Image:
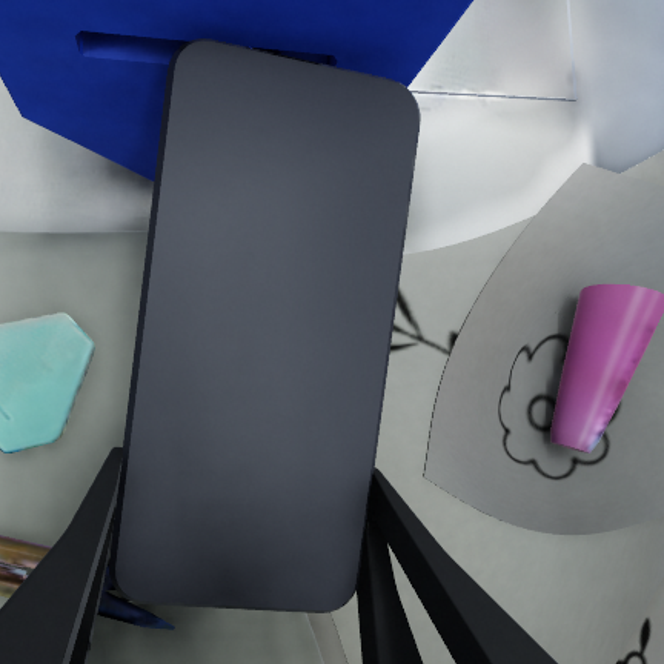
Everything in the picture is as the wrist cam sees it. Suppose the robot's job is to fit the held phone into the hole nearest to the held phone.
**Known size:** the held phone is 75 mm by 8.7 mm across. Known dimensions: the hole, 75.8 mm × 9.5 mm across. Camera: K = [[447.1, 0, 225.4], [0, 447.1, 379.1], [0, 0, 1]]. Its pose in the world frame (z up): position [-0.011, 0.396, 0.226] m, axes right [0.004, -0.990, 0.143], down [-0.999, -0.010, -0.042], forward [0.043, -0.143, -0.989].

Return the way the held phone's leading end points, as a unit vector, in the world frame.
[0.99, -0.11, 0.09]
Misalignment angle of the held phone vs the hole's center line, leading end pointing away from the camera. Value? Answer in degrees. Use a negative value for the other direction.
-4
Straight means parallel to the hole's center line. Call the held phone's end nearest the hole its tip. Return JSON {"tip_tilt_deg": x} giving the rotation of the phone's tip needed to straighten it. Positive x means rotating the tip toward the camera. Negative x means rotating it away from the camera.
{"tip_tilt_deg": -4}
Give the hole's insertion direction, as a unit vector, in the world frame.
[1.00, 0.00, 0.00]
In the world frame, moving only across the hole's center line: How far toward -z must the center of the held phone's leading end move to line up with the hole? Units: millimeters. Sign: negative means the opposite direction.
5.1
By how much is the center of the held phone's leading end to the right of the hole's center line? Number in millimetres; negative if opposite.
26.6
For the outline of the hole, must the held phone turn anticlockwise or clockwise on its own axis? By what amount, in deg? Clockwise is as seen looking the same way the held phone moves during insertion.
anticlockwise, 1 degree
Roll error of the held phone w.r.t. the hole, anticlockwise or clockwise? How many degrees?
clockwise, 1 degree
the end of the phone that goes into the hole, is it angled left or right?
right
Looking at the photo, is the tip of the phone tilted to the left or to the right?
To the right.
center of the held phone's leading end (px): (301, 65)
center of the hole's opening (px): (210, 56)
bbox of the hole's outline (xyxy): [74, 32, 335, 77]
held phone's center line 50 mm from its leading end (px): (279, 237)
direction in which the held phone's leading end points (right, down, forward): [0.12, -0.99, -0.03]
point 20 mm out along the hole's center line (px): (209, 122)
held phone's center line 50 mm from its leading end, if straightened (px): (301, 234)
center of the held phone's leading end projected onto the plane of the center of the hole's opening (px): (301, 53)
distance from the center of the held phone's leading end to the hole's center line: 26.6 mm
